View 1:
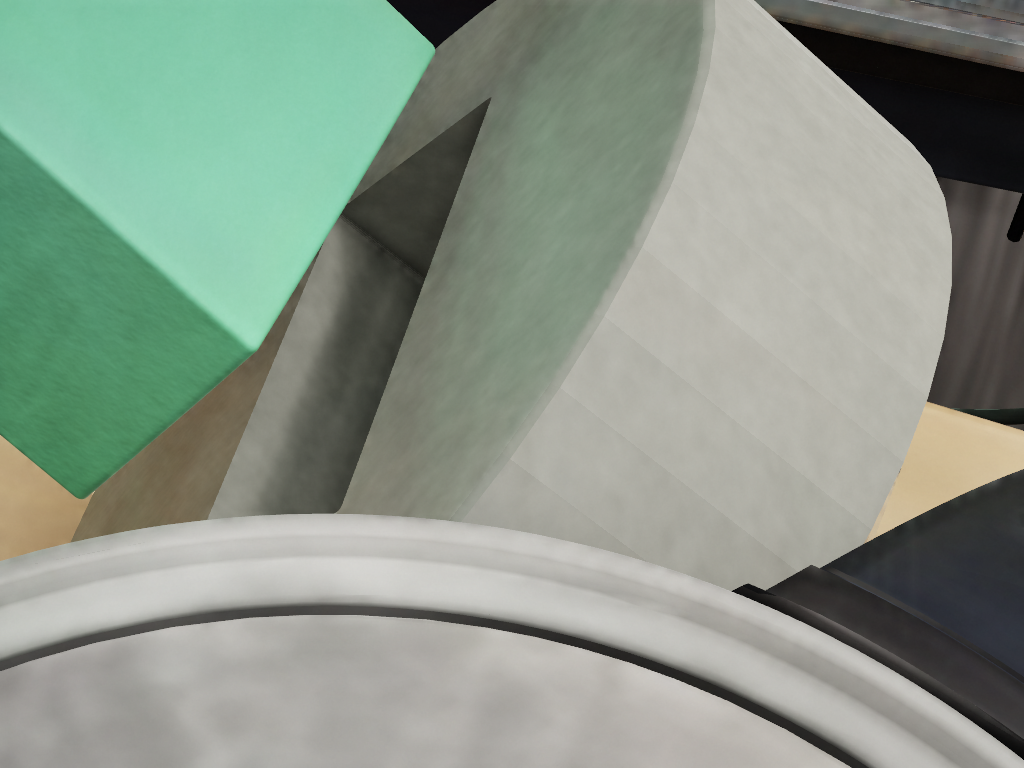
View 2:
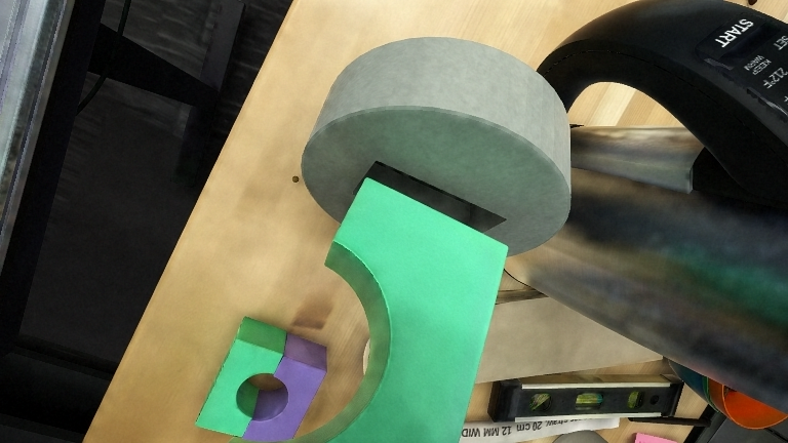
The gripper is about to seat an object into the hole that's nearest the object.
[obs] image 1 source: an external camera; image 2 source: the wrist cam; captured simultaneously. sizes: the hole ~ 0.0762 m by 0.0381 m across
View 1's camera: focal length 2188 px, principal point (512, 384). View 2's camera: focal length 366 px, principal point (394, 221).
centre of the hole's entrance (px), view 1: (337, 342)
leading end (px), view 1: (273, 263)
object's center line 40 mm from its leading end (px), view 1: (37, 52)
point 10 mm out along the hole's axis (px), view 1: (279, 299)
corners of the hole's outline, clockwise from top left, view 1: (336, 212), (494, 92), (340, 509), (167, 613)
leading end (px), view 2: (425, 226)
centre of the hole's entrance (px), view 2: (427, 206)
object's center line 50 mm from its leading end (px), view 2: (389, 317)
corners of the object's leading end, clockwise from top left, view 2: (366, 174), (509, 246), (473, 268), (353, 208)
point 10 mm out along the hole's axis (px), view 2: (423, 222)
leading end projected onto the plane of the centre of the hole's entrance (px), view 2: (430, 202)
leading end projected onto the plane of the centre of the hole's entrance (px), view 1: (358, 326)
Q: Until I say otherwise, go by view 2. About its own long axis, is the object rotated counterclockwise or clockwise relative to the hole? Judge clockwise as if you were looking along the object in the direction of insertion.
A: counterclockwise
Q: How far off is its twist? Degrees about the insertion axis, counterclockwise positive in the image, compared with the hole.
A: +8
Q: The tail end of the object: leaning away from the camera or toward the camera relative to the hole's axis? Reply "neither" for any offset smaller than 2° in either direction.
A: neither
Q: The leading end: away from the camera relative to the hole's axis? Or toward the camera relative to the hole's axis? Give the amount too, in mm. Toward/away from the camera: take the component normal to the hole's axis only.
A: toward, 4 mm
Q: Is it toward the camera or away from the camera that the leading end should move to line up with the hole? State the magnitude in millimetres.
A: away, 4 mm
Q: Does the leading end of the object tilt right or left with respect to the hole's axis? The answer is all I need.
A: right
